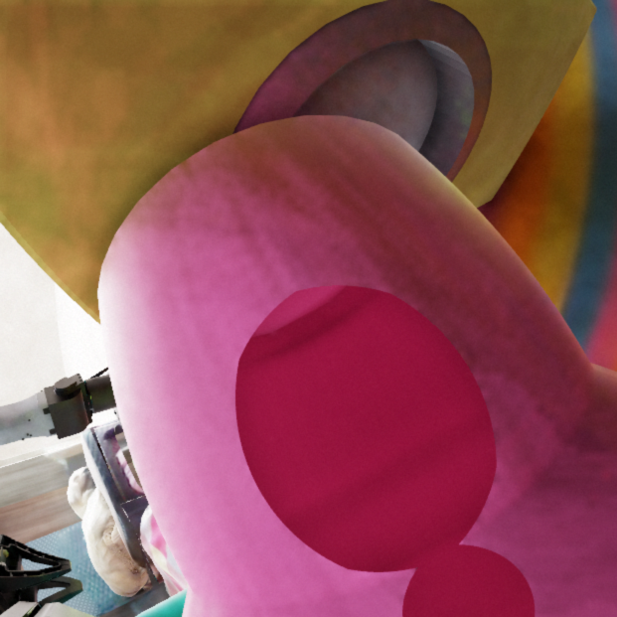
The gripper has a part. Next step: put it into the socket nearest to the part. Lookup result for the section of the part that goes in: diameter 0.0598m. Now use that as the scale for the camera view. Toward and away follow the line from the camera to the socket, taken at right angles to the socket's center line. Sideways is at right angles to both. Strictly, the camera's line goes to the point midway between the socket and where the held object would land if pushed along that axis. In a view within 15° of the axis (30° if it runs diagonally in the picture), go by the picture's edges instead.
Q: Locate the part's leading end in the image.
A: [275, 266]
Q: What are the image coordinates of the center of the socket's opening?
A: [384, 174]
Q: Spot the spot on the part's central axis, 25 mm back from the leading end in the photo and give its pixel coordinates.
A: [344, 394]
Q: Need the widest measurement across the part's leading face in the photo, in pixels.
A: 313
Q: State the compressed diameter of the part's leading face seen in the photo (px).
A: 197
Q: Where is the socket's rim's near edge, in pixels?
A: [331, 73]
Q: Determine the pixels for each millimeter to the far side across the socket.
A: 2.4
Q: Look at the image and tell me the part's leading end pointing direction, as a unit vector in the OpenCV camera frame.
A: [-0.46, -0.81, 0.37]
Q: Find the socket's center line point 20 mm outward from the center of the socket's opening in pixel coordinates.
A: [453, 236]
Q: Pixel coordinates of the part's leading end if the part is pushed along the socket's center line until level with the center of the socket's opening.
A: [259, 246]
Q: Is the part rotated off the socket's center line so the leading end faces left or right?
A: Right
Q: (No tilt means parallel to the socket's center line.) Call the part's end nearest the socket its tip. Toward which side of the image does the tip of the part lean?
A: Right
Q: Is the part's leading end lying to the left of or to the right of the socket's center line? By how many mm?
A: 27.7 mm left
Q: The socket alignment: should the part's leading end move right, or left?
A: Right
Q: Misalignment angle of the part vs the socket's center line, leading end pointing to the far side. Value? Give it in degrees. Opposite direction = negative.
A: +6
